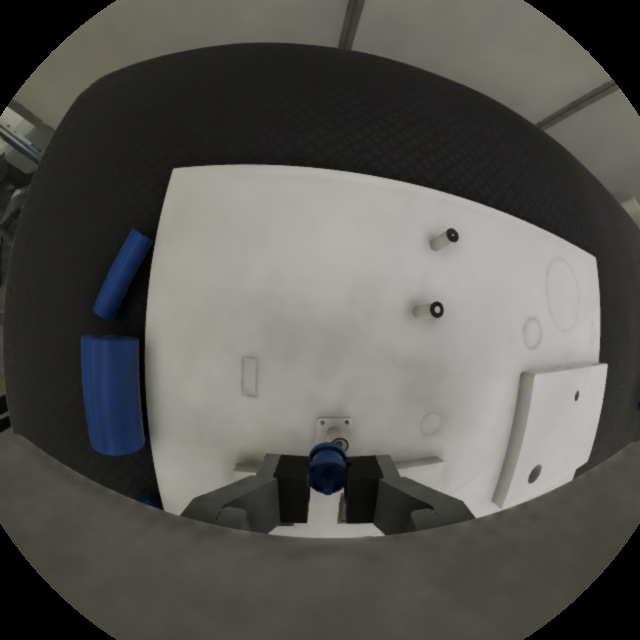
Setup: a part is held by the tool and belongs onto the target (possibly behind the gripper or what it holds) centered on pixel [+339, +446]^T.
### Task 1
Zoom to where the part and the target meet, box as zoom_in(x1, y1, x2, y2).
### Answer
zoom_in(270, 400, 370, 500)
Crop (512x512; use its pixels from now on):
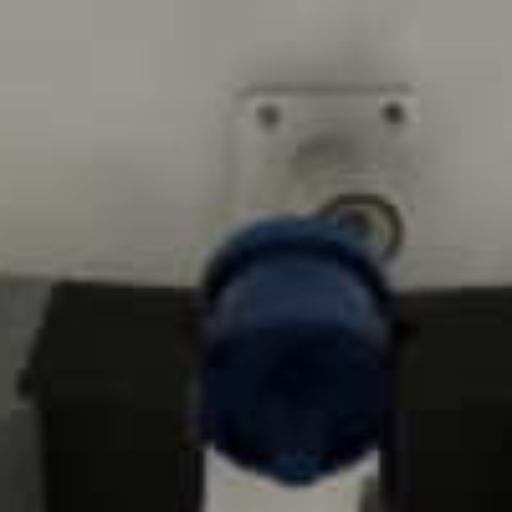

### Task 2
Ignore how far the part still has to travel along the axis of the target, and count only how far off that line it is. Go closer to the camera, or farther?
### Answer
Farther.

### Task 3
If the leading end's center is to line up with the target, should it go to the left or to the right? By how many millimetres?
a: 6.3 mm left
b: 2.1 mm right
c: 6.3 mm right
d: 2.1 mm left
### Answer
c

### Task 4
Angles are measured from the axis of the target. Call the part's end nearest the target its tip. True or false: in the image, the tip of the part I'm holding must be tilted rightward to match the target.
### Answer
False

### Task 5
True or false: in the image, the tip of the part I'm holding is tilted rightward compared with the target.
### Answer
True

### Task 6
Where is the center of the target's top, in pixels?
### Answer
[356, 238]

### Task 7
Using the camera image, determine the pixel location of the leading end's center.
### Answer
[295, 297]

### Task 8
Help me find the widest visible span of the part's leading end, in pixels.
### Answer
196

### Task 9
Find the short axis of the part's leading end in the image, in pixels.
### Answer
162

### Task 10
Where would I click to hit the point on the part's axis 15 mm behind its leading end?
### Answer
[296, 404]

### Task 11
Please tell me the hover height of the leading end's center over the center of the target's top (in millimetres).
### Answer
17.2

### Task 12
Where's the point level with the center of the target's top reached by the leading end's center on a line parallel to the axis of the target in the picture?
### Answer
[267, 205]

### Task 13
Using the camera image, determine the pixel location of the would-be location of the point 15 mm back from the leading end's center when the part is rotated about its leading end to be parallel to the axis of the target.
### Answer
[328, 401]
